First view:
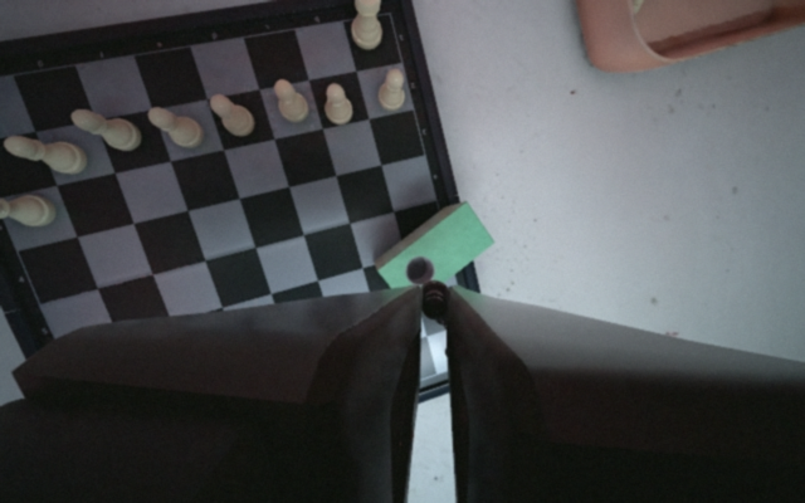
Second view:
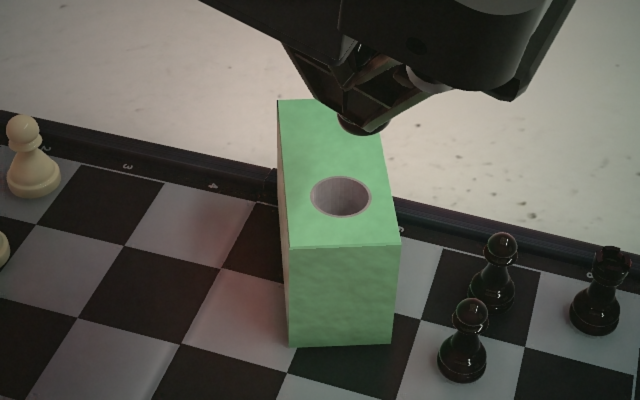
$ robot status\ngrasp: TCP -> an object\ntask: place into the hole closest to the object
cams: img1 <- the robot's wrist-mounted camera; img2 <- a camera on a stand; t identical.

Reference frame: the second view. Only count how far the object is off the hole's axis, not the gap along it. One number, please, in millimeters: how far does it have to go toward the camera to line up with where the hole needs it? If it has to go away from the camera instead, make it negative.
-2.8 mm

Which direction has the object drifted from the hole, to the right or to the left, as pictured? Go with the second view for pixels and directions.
It has drifted to the right.

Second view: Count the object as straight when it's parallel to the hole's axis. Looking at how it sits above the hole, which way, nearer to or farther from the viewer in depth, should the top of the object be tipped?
Away from the viewer

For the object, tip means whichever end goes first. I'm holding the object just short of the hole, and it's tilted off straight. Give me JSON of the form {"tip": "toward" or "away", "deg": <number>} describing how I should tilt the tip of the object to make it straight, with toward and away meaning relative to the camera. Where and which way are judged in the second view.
{"tip": "toward", "deg": 12}

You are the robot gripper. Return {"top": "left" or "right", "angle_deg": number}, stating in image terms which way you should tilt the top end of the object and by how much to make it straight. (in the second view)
{"top": "right", "angle_deg": 9}

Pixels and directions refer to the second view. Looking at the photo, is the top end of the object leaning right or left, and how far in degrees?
Left, 9°

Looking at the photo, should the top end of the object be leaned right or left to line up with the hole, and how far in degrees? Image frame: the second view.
Right, 9°
